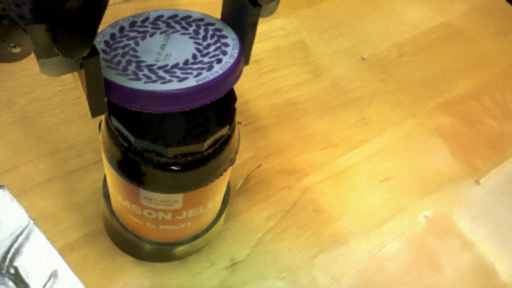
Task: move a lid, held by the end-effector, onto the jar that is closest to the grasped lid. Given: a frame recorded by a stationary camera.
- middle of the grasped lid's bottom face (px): [168, 63]
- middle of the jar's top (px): [173, 93]
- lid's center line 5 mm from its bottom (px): [167, 54]
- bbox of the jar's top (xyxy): [106, 45, 236, 148]
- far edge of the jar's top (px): [175, 45]
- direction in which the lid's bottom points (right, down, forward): [-0.03, 0.71, 0.70]
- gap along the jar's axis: 16 mm
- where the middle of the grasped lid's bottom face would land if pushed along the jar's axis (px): [167, 86]
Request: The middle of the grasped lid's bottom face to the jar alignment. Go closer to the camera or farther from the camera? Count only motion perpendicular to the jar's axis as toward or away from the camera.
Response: closer
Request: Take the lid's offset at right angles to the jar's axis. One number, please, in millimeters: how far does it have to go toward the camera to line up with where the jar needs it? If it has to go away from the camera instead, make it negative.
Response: +4 mm
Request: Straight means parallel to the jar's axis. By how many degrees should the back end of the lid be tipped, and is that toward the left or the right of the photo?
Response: 8°, toward the right.
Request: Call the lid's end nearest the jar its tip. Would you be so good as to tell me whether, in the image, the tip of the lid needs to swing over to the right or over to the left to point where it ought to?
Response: It needs to swing 8° over to the left.
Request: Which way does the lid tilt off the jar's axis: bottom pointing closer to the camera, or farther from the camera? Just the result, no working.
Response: closer
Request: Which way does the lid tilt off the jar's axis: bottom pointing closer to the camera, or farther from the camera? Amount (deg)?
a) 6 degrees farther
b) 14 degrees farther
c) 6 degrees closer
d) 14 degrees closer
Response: d
